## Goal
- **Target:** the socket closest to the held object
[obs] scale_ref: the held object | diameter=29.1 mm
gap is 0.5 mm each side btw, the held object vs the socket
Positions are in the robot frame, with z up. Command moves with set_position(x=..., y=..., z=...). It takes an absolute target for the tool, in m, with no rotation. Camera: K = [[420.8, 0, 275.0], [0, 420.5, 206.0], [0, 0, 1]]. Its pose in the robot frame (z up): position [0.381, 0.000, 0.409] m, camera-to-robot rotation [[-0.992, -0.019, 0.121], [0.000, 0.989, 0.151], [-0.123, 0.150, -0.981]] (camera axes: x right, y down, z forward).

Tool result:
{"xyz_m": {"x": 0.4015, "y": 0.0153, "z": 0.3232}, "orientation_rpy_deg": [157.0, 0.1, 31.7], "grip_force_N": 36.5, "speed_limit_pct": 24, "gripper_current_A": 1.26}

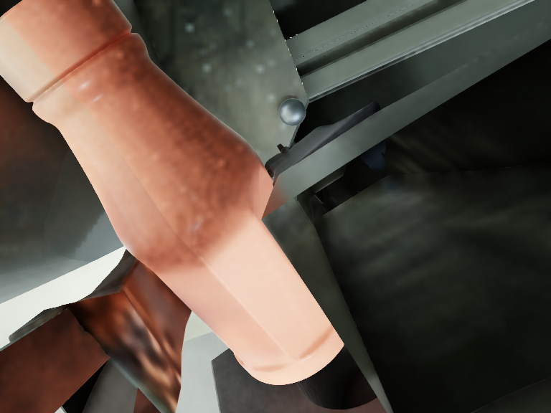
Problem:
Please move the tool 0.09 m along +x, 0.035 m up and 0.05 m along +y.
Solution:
set_position(x=0.4915, y=0.0653, z=0.3582)
